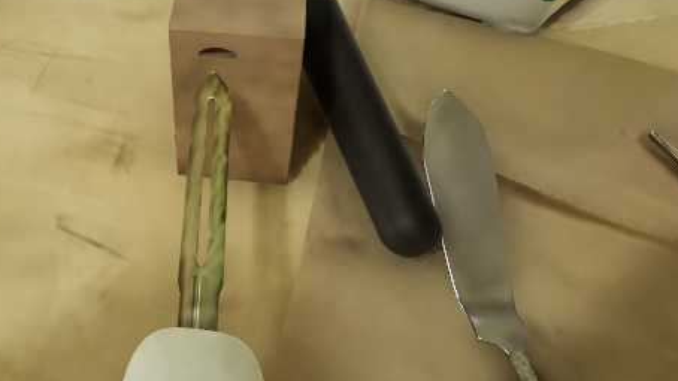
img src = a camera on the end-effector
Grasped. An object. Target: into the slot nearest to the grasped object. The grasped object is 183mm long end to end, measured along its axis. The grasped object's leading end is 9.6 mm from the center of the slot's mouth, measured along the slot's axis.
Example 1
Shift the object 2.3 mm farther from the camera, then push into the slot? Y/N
No. Tilt the object's back end 3° left and 4° closer to the camera, pivoting on its leading end. Then make that move, and slide it straight in.
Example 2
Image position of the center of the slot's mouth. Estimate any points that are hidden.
[217, 52]
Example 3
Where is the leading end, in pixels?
[214, 71]
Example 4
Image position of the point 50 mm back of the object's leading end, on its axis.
[201, 248]
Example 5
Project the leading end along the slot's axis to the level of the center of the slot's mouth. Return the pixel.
[217, 46]
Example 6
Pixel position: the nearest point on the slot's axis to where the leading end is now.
[214, 77]
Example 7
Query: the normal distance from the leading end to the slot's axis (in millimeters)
2.3 mm
